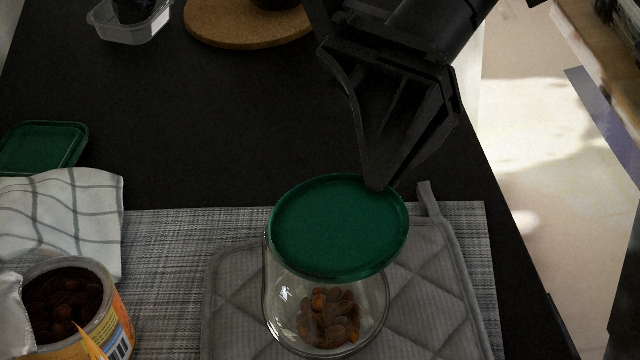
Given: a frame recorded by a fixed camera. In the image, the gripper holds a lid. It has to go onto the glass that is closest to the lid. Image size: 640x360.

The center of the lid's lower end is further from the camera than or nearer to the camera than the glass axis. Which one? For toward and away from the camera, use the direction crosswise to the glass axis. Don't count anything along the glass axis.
nearer
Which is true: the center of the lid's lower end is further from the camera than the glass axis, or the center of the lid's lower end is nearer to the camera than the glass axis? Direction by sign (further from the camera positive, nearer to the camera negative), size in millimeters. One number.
-6.3
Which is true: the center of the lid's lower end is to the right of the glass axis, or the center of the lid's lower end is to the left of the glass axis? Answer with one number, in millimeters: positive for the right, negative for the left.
14.6
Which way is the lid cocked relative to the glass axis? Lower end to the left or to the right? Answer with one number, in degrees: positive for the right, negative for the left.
1.0
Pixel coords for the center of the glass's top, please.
(314, 228)
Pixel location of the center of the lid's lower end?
(337, 228)
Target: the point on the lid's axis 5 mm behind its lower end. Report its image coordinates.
(337, 222)
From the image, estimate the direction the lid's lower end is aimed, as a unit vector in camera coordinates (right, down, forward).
[0.11, 0.73, 0.67]
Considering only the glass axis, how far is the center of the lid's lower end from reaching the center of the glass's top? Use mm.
4.0 mm
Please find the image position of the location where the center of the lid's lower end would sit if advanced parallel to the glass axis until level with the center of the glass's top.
(338, 232)
